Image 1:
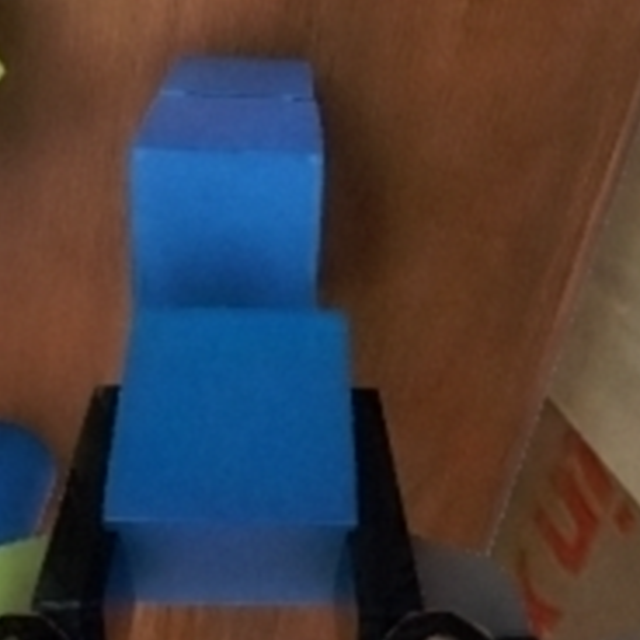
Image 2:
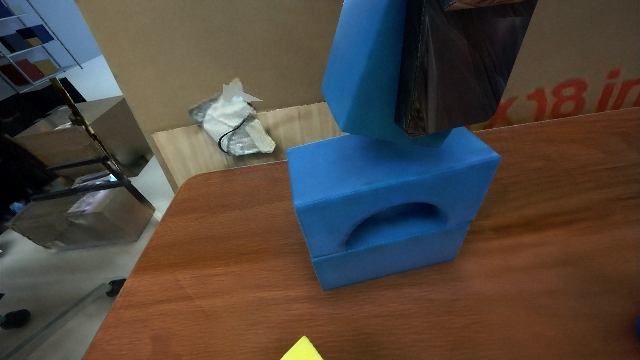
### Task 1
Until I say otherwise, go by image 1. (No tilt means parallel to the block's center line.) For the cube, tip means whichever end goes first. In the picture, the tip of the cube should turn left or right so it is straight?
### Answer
right
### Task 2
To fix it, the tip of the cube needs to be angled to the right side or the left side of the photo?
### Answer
It needs to be angled to the right side.
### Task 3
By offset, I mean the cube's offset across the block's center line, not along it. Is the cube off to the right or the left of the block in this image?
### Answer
The right
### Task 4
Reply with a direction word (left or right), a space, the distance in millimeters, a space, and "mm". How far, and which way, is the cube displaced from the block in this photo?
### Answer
right 3.0 mm
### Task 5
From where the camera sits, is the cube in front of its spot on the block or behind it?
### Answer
in front
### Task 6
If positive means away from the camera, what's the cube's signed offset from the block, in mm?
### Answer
-0.9 mm
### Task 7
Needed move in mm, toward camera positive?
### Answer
-0.9 mm
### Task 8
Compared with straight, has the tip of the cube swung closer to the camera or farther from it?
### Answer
closer
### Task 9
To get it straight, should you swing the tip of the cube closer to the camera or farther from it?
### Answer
farther
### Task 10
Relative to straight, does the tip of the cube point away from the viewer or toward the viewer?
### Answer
toward
